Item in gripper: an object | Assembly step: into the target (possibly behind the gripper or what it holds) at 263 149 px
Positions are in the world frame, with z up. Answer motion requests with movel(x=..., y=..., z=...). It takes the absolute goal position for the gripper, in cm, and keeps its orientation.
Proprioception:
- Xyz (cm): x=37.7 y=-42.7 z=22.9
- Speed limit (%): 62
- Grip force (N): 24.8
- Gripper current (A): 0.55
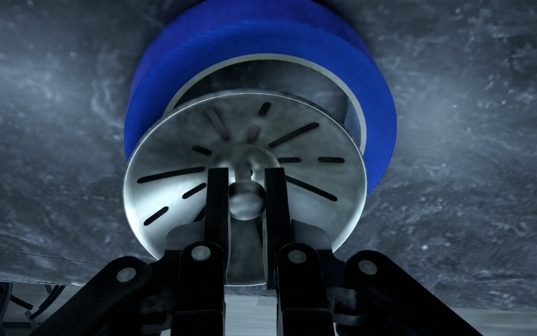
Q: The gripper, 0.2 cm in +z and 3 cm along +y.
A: movel(x=37.7, y=-39.7, z=23.1)
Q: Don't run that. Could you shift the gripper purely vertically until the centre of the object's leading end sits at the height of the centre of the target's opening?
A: movel(x=37.7, y=-42.7, z=22.0)
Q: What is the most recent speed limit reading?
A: 62%
